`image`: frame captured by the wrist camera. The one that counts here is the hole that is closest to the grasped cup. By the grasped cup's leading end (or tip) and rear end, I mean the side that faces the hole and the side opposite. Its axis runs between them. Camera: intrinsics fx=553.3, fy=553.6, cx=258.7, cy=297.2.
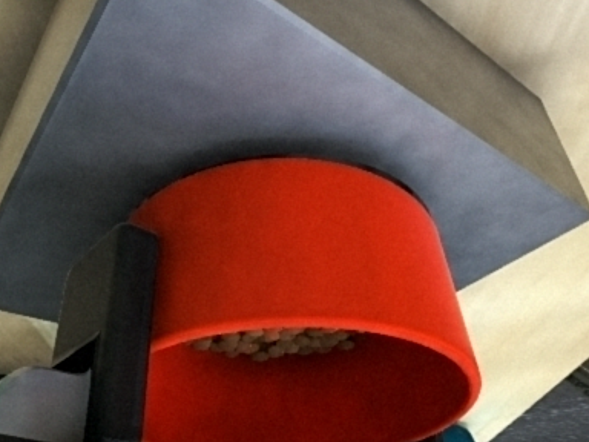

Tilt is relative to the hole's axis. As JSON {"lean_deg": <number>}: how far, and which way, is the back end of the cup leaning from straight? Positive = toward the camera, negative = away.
{"lean_deg": 2}
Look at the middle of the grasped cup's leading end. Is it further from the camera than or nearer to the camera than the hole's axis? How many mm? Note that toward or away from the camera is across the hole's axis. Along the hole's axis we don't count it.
nearer, 9.6 mm
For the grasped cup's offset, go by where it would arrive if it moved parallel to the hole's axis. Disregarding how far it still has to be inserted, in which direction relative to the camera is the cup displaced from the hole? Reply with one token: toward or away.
toward
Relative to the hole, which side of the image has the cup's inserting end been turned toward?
Right
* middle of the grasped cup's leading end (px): (276,272)
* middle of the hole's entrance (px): (273,267)
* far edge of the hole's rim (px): (280,336)
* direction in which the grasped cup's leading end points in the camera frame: [-0.02, -0.85, 0.53]
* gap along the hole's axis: 7.6 mm
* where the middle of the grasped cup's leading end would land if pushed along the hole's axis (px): (273,245)
